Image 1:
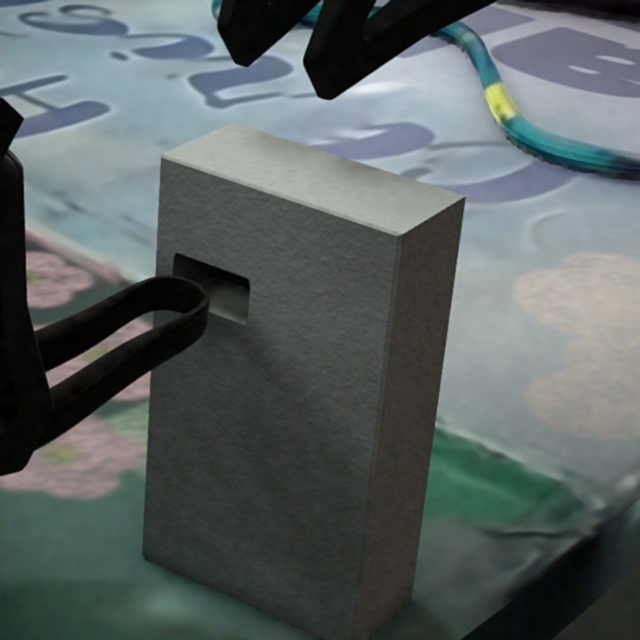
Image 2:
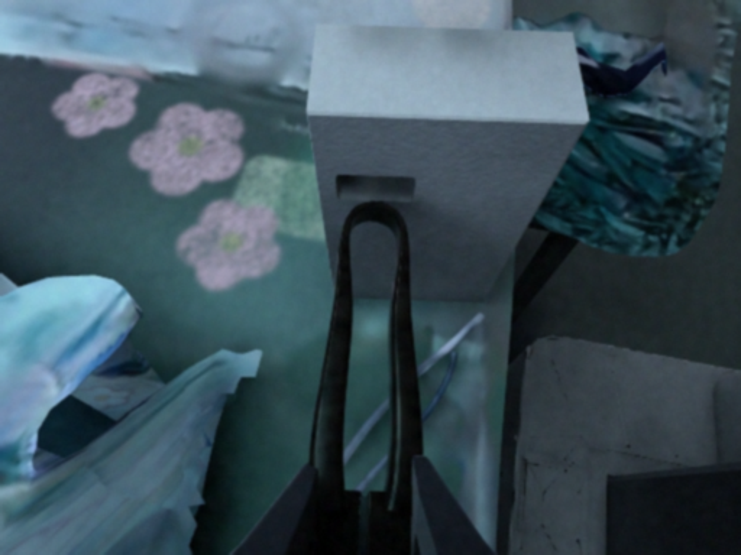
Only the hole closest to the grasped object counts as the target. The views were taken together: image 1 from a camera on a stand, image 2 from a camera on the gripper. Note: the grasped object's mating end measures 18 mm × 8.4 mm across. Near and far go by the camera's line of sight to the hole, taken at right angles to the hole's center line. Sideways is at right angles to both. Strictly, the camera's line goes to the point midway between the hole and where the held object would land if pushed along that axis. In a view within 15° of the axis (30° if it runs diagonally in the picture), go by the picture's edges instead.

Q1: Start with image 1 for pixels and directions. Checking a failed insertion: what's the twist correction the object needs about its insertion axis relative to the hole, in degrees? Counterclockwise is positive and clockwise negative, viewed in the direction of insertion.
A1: 6°

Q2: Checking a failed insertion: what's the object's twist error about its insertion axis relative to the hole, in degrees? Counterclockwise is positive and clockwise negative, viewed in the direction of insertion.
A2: -6°

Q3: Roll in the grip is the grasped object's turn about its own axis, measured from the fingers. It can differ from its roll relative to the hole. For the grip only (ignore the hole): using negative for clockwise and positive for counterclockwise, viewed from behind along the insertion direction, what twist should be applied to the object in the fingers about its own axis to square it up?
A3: 7°
